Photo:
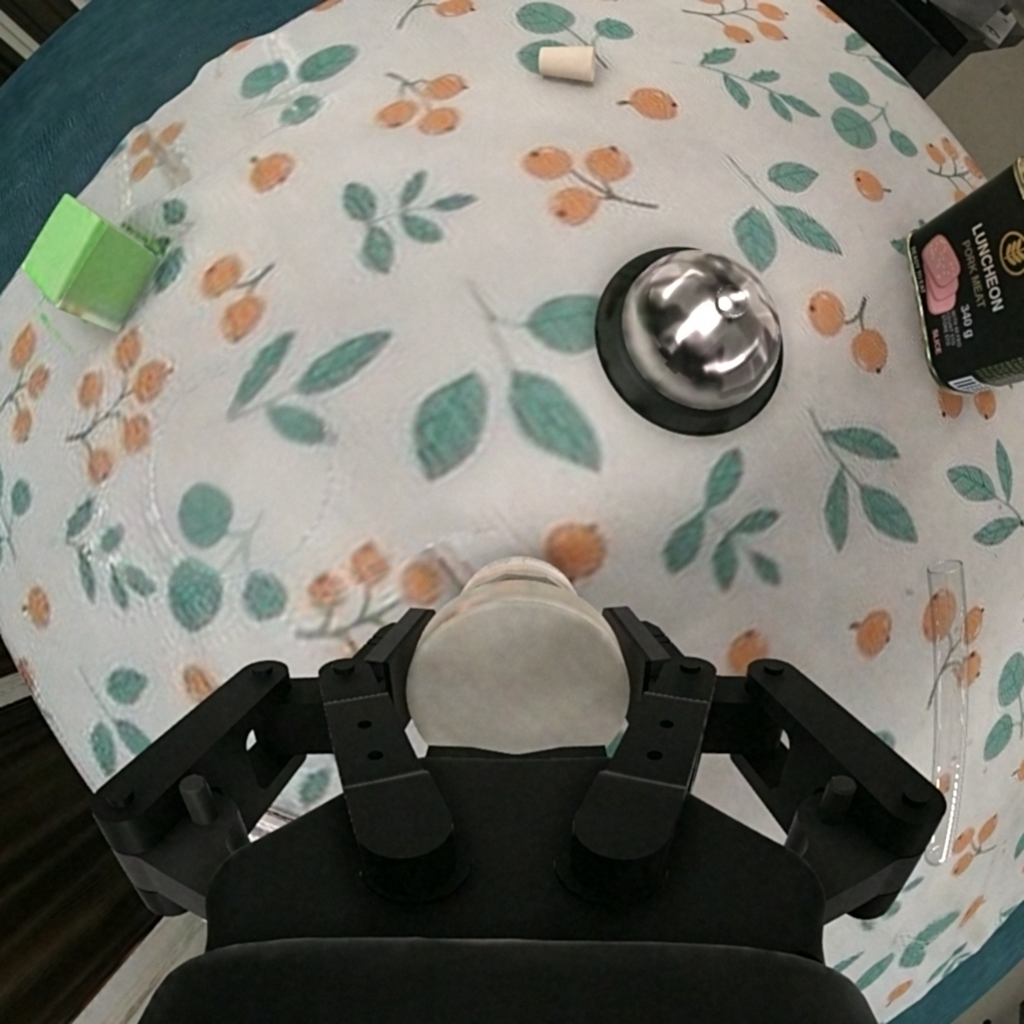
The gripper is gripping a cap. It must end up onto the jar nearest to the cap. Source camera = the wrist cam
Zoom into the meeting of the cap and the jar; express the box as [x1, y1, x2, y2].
[330, 470, 710, 850]
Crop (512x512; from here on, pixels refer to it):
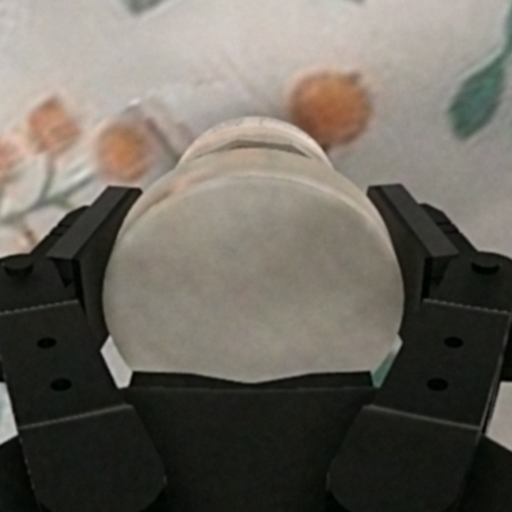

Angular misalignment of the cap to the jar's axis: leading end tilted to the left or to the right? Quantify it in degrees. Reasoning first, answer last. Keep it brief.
Leading end at (253, 279)
10 mm back along its center line: (253, 306)
If it were straight, that would be at (253, 297)
The difference has a component of 0.1 px to the left
At about 5.54 px/mm, that's 0.1 / 5.54 = 0.0 mm
Its rear end leans asin(0.0 / 10) = 0° that way
Answer: 0°

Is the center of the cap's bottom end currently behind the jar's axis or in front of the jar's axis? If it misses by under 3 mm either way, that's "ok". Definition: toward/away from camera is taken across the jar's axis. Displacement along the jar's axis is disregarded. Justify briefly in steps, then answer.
Leading end at (253, 279), jar at (253, 242)
Gap along the axis ≈ 27.1 mm
Pushed straight on, it lands at (254, 241)
Its miss has a component of 0.8 px toward the viewer
Scale that way ≈ 4.11 px/mm
Offset = 0.8 / 4.11 = 0.2 mm
Answer: ok

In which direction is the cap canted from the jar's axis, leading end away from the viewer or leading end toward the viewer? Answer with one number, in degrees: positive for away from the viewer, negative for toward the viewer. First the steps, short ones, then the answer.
If it were straight, the cap would be seen about 19° from end-on
It's seen about 30° from end-on
Its rear end leans 30 - 19 = 11° away from the viewer, so its leading end points toward the viewer
Answer: -11
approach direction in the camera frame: [0.02, -0.02, 1.00]
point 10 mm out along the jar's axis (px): (253, 254)
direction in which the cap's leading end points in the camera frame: [0.02, -0.21, 0.98]
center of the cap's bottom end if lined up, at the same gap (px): (252, 280)
